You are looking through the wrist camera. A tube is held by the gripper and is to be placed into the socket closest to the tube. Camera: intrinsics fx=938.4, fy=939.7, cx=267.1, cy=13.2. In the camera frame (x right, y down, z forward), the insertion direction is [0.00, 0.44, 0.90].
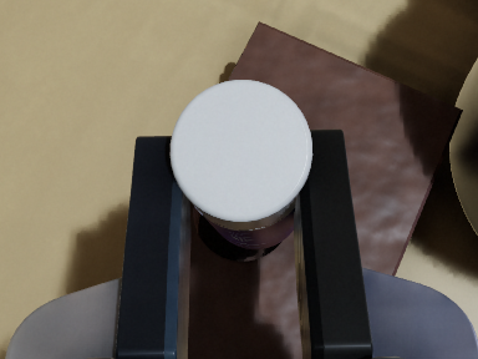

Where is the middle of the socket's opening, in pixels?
[242, 211]

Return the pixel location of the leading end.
[255, 200]

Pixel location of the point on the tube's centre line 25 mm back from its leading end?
[251, 185]

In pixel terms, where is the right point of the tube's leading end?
[303, 200]

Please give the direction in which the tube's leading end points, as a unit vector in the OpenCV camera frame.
[0.02, 0.29, 0.96]

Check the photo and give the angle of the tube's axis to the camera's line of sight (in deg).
6

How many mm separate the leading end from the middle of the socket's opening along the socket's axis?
Hard to tell when looking along the axis: about 0 to 17 mm. A look from the side would help.

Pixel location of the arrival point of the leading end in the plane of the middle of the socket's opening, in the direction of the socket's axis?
[255, 207]

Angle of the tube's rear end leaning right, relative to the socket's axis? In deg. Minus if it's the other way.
-1

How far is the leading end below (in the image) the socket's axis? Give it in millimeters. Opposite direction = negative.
-0.8

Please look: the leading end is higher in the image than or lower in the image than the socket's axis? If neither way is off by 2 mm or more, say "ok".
ok

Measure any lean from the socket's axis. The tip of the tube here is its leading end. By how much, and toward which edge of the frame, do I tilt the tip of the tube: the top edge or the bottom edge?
9° toward the bottom edge

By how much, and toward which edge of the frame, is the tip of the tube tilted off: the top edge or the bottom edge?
9° toward the top edge
